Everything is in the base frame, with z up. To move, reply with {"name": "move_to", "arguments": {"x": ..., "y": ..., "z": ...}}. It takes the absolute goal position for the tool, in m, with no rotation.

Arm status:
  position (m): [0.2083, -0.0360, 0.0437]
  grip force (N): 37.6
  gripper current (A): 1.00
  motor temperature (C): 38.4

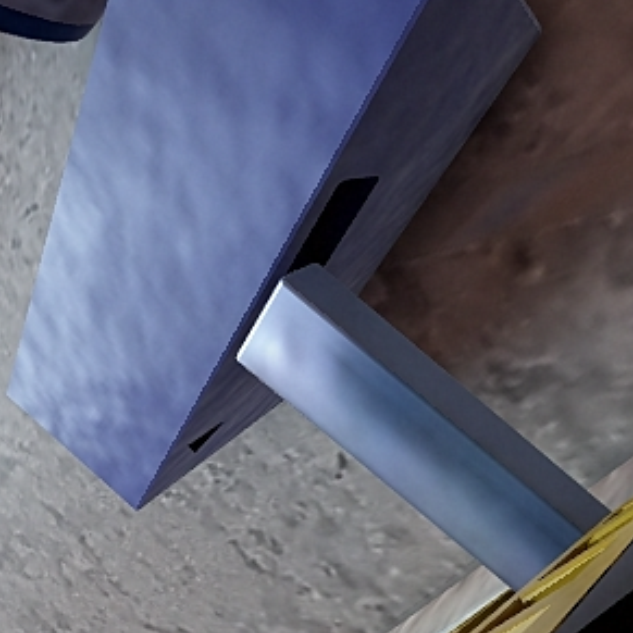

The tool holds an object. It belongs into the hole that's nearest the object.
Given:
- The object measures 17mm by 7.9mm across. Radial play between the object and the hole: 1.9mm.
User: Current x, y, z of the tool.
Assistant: [0.2083, -0.0360, 0.0437]
